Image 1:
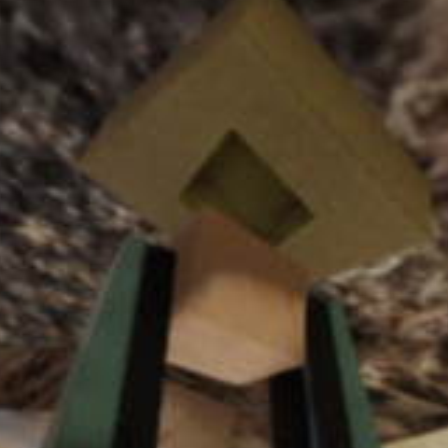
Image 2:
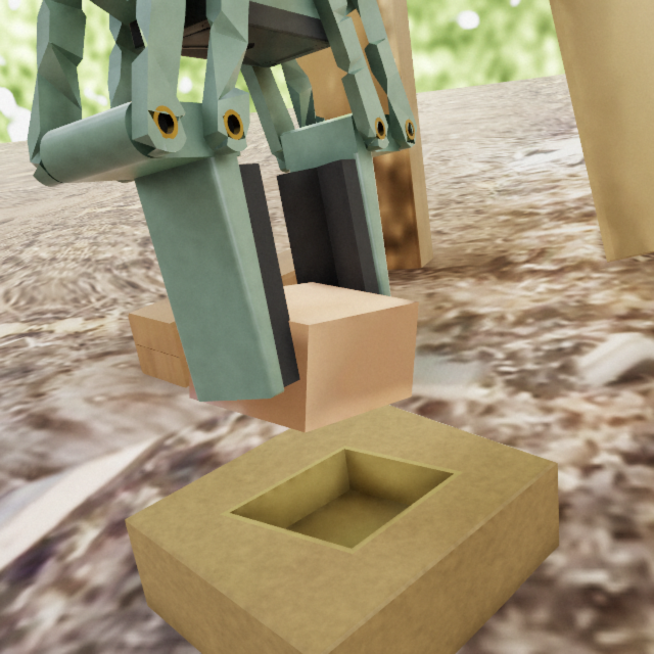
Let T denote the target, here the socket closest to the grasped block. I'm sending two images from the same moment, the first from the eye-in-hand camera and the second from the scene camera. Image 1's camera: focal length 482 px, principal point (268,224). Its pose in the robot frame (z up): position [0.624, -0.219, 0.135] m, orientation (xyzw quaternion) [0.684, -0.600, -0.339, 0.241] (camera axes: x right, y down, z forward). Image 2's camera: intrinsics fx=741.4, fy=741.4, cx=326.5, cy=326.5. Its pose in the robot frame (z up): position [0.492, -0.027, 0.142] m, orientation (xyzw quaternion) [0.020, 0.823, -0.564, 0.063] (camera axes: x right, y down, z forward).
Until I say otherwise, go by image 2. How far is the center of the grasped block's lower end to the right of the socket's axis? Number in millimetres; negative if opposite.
-7
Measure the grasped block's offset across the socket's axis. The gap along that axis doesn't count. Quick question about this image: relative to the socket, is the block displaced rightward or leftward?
It's displaced leftward.
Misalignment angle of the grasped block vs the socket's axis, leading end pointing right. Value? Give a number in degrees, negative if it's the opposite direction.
-10
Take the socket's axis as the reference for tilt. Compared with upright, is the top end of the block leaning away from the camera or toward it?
away
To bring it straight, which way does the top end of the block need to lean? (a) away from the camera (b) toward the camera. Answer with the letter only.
b
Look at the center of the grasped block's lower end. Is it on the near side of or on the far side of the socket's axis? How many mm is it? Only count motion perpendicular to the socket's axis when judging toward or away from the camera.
Far side, 2 mm
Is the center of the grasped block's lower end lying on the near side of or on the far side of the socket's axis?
Far side
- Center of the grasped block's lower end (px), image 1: (230,262)
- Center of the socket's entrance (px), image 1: (246,204)
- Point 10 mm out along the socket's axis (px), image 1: (239,227)
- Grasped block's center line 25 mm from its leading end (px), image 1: (217,352)
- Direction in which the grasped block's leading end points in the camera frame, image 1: [0.09, -0.84, 0.53]
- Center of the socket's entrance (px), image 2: (342,493)
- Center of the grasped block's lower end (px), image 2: (302,397)
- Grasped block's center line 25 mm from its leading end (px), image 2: (305,304)
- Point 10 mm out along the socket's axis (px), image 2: (338,461)
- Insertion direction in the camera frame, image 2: [0.13, 0.93, 0.36]
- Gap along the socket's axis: 29 mm
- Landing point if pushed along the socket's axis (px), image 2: (317,492)
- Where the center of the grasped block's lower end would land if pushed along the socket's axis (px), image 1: (251,190)
